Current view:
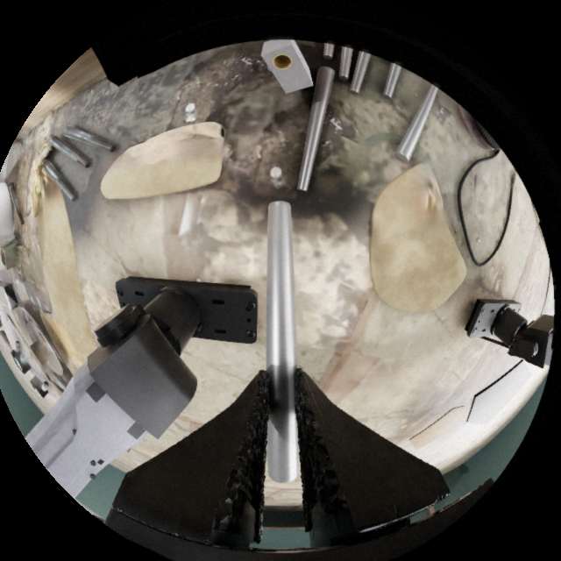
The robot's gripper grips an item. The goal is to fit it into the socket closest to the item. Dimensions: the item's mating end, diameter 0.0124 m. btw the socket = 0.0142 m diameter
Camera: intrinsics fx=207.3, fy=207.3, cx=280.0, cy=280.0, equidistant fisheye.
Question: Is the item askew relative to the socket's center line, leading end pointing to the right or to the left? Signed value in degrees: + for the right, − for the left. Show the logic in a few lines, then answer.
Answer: Leading end at (279, 204)
50 mm back along its center line: (281, 312)
If it were straight, that would be at (279, 313)
The difference has a component of 1.9 px to the right
At about 2.31 px/mm, that's 1.9 / 2.31 = 0.8 mm
Its back end leans asin(0.8 / 50) = 1° that way, so its leading end points to the left
=> -1
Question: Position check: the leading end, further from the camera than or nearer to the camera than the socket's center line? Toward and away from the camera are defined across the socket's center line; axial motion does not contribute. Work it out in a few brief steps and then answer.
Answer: Leading end at (279, 204), socket at (282, 61)
Gap along the axis ≈ 142.3 mm
Pushed straight in, it lands at (280, 70)
Its miss has a component of 8.5 px further from the camera
Scale that way ≈ 0.92 px/mm
Offset = 8.5 / 0.92 = 9.2 mm
=> Further
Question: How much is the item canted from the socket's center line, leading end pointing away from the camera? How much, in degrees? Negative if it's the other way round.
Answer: -5
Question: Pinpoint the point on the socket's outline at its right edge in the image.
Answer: (291, 62)
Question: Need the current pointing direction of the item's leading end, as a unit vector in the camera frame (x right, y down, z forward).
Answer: [-0.01, -1.00, 0.04]
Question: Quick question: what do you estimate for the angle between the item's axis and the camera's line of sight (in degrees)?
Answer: 67 deg
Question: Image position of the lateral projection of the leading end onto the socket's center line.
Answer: (283, 194)
